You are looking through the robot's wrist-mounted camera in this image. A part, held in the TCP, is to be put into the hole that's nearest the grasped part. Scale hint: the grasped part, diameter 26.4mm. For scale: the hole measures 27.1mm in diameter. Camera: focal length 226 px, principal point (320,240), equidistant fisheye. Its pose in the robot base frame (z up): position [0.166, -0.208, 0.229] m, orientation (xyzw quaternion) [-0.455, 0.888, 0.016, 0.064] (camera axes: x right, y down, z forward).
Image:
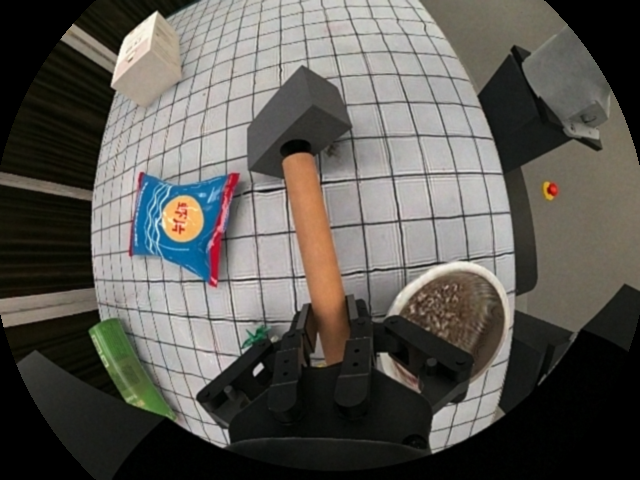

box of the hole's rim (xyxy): [279, 139, 311, 158]
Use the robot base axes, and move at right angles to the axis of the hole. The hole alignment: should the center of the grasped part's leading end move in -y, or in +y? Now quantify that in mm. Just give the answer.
0 mm
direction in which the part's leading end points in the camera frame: [-0.22, -0.97, 0.10]
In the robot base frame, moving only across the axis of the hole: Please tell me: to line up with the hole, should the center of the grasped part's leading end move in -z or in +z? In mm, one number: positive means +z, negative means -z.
+2
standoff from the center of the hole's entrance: 10 mm
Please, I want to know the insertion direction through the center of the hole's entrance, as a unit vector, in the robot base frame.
[0.90, -0.39, -0.20]
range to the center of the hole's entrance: 19.6 cm
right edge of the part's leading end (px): (313,157)
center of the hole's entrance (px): (295,149)
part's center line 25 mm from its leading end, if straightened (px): (302,185)
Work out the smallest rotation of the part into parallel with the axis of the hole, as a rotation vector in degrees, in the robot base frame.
[3, 8, -1]
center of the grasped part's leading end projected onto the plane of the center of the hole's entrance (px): (296,151)
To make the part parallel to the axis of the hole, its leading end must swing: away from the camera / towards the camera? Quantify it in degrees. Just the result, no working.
9° away
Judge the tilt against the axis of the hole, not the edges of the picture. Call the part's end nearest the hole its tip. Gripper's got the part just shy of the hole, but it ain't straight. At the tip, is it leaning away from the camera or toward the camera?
Toward
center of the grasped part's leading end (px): (297,160)
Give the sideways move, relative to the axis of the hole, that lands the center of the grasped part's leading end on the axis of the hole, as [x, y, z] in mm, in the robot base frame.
[0.4, -0.2, 2.1]
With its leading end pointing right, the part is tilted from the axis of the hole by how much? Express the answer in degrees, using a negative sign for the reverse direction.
-2
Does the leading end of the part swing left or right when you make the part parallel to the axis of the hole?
right
